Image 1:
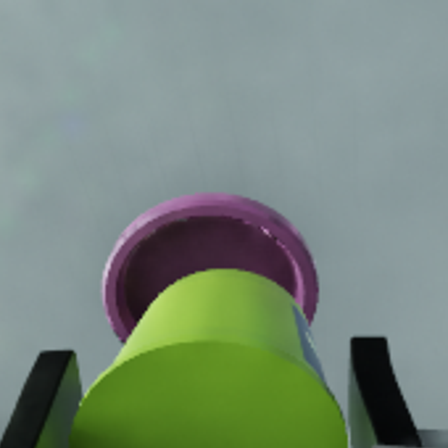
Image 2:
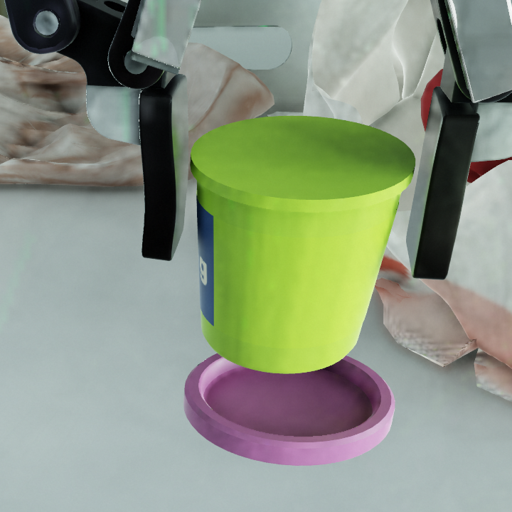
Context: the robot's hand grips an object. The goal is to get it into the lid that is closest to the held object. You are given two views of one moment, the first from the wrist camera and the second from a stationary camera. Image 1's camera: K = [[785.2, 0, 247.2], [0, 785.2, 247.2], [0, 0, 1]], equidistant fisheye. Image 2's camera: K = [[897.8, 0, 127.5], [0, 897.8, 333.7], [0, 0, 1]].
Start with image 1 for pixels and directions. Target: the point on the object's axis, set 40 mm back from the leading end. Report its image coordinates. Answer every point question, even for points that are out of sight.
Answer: [219, 438]
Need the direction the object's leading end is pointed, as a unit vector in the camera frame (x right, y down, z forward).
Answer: [0.00, -0.31, 0.95]
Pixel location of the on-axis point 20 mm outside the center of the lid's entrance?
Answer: [206, 341]
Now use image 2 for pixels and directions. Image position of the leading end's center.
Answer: [278, 331]
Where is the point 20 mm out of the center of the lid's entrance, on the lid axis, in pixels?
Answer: [294, 316]
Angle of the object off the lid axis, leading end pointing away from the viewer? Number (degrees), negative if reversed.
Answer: 6
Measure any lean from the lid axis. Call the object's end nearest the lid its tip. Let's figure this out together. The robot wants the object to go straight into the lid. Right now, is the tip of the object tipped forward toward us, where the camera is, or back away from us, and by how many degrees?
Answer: Back away from us, 6 degrees.
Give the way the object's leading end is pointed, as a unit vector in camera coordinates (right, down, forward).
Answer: [0.03, 0.82, 0.57]
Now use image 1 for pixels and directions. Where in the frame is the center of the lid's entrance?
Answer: [209, 297]
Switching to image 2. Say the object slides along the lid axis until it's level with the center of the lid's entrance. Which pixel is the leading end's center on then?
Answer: [275, 377]
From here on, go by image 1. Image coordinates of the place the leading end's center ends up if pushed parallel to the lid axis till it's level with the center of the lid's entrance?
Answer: [225, 314]
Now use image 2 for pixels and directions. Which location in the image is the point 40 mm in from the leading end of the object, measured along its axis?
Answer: [290, 181]
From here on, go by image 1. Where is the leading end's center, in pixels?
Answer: [224, 342]
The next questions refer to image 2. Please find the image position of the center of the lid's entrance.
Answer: [288, 388]
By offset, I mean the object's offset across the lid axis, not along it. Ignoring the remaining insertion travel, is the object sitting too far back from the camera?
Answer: Yes.
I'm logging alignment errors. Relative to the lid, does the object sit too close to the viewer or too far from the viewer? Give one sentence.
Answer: It sits too far from the viewer.
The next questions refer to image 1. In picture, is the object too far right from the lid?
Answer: Yes
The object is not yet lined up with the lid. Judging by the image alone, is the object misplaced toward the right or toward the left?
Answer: Toward the right
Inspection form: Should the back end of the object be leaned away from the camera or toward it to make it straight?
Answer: The back end should be leaned 6° away from the camera.
